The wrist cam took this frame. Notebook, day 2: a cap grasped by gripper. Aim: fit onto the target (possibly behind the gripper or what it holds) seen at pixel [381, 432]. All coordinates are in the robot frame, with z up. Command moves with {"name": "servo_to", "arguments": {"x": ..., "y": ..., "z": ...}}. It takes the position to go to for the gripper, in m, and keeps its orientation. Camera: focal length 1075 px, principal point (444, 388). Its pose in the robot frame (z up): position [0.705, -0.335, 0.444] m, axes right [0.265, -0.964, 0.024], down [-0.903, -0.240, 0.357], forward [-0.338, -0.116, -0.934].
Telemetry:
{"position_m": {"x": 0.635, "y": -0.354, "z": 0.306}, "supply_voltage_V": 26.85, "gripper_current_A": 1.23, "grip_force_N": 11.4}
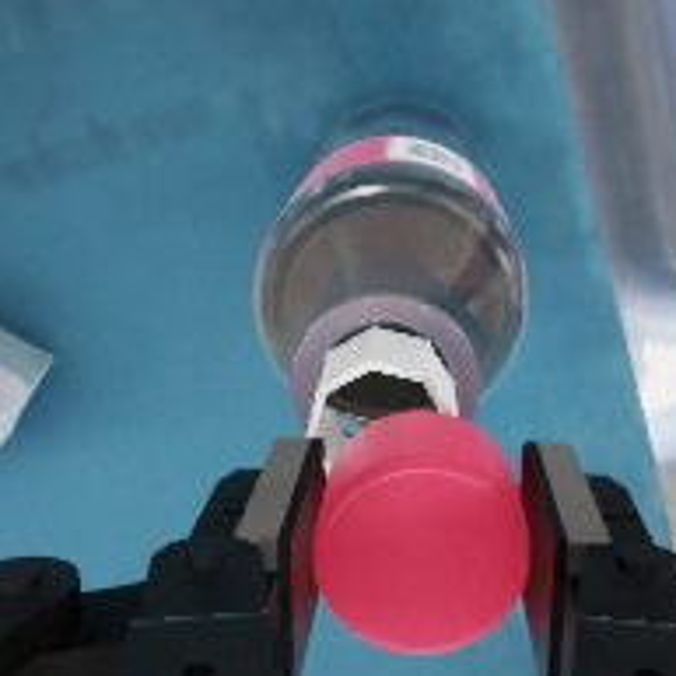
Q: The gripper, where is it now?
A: {"x": 0.635, "y": -0.354, "z": 0.306}

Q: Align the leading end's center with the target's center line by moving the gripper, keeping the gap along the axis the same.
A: {"name": "servo_to", "arguments": {"x": 0.640, "y": -0.346, "z": 0.306}}

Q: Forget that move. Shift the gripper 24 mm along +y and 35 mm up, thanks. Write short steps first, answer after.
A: Now at {"x": 0.635, "y": -0.354, "z": 0.306}
Move by {"x": 0.000, "y": 0.024, "z": 0.035}
x: 0.635 + 0.000 = 0.635
y: -0.354 + 0.024 = -0.330
z: 0.306 + 0.035 = 0.341
Answer: {"name": "servo_to", "arguments": {"x": 0.635, "y": -0.330, "z": 0.341}}

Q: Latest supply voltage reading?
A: 26.85 V
